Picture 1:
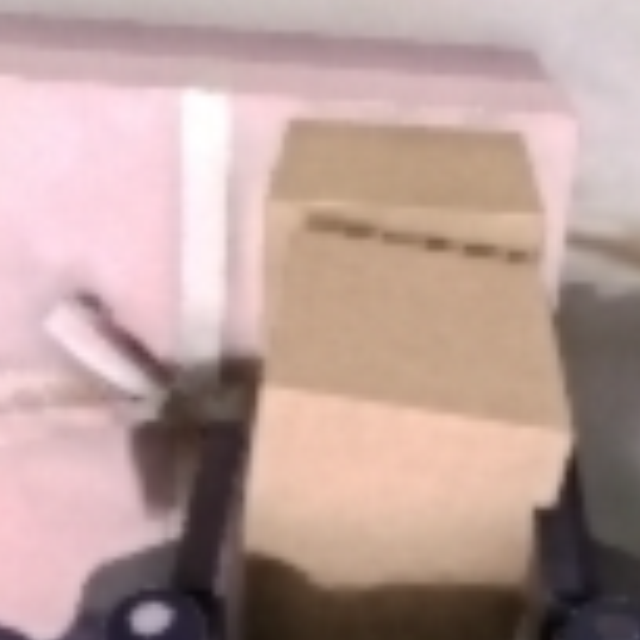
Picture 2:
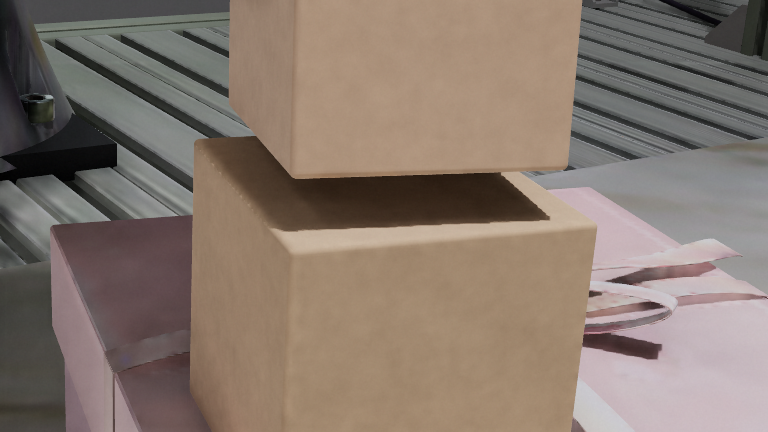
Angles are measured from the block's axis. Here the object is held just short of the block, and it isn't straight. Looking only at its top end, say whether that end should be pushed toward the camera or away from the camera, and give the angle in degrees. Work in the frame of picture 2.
Toward the camera, 3°
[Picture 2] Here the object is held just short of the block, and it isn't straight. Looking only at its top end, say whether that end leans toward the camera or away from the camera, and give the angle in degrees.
Away from the camera, 3°
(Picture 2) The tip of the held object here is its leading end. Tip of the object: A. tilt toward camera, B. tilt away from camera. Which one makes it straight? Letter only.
B
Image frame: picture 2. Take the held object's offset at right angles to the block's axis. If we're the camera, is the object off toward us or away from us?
away from us
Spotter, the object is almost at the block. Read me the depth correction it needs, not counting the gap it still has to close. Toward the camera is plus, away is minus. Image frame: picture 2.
+0.8 mm
